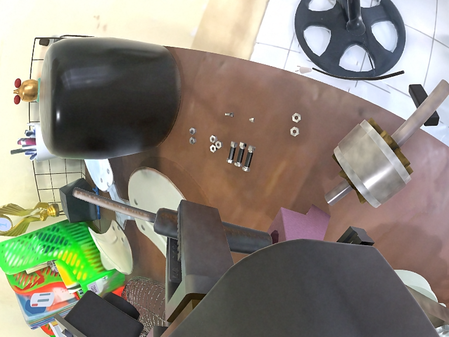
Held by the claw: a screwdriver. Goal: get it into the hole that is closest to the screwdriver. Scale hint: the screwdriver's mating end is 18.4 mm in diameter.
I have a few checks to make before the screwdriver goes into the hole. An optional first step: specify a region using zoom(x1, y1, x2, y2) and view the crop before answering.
zoom(190, 200, 290, 300)
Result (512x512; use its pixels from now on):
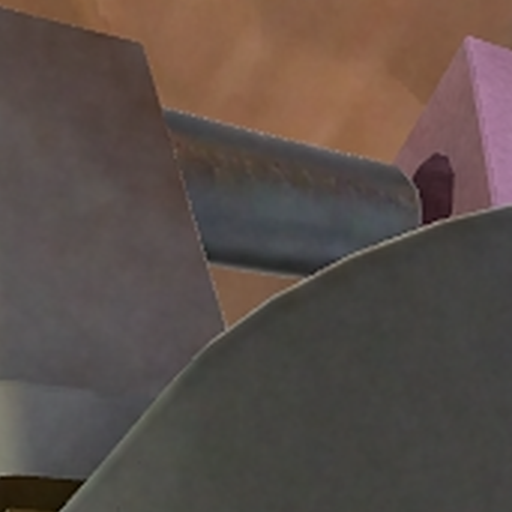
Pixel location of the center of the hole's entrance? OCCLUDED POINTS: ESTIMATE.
(416, 231)
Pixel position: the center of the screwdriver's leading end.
(393, 228)
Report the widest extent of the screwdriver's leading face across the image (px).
113 px
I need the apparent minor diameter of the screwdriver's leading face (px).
65 px
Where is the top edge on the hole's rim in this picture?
(440, 151)
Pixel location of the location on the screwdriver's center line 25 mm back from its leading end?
(236, 199)
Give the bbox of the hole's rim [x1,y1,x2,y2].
[381, 153, 453, 310]
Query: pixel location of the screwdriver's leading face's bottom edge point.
(379, 283)
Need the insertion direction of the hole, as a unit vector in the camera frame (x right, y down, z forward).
[0.94, 0.33, 0.02]
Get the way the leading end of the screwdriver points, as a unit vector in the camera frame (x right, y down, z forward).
[0.90, 0.31, 0.31]
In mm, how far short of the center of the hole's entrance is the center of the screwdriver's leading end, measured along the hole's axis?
1.9 mm
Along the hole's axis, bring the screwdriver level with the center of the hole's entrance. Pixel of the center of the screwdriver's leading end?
(405, 231)
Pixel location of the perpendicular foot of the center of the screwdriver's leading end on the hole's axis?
(403, 228)
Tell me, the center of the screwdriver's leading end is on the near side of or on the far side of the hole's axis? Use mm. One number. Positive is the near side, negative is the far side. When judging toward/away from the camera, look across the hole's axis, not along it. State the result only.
-4.3
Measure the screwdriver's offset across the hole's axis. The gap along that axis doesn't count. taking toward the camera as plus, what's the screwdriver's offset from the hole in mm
-4.3 mm
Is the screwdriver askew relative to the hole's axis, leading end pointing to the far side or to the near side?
Far side
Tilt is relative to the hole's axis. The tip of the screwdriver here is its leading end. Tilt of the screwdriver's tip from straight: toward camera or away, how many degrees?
Away, 16°
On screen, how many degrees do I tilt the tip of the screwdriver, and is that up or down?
5°, down
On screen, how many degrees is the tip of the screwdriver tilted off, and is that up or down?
5°, up
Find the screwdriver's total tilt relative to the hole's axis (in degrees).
17°
